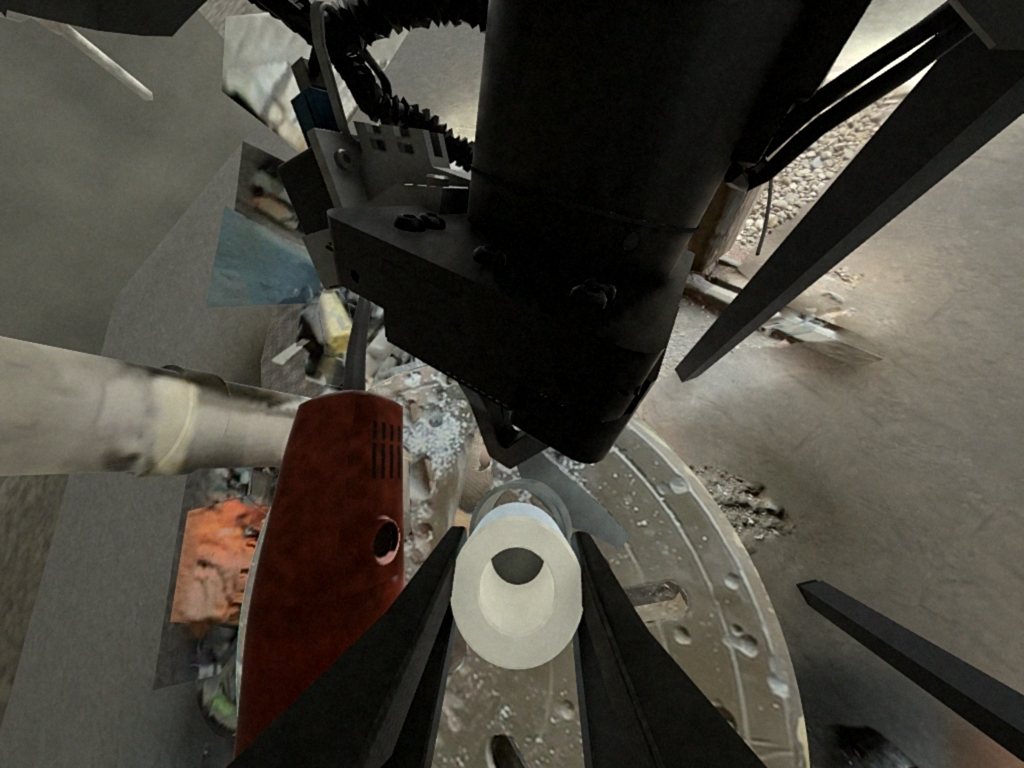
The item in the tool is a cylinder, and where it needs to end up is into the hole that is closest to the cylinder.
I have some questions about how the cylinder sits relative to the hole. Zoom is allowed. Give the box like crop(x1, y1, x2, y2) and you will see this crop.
crop(390, 430, 600, 640)
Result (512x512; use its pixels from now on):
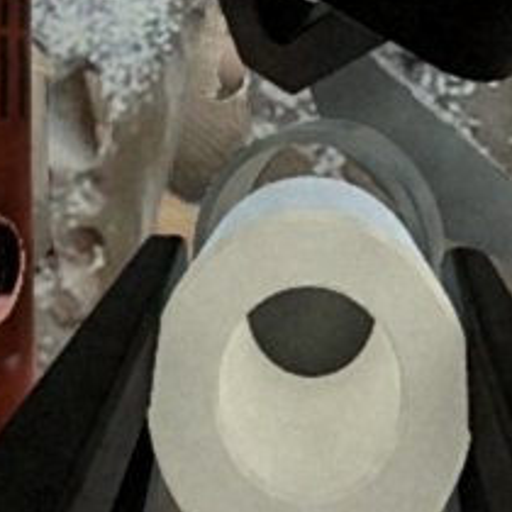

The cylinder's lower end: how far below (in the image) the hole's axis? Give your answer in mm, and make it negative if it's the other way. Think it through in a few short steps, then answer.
Leading end at [311, 300], hole at [305, 258]
Gap along the axis ≈ 8.1 mm
Pushed straight in, it lands at [324, 284]
Its miss has a component of 25.1 px toward the bottom of the picture
Scale that way ≈ 6.89 px/mm
Offset = 25.1 / 6.89 = 3.6 mm
Answer: +3.6

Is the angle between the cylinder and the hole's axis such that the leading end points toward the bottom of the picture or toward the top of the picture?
down

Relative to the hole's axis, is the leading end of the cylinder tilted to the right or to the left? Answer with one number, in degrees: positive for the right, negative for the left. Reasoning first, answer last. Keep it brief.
Leading end at [311, 300]
30 mm back along its center line: [309, 381]
If it were straight, that would be at [239, 385]
The difference has a component of 67.9 px to the right
At about 8.87 px/mm, that's 67.9 / 8.87 = 7.7 mm
Its tail end leans asin(7.7 / 30) = 15° that way, so its leading end points to the left
Answer: -15

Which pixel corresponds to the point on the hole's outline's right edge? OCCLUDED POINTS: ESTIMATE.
[415, 266]

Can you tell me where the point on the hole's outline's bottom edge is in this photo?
[305, 382]

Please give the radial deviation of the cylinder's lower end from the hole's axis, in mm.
4.8
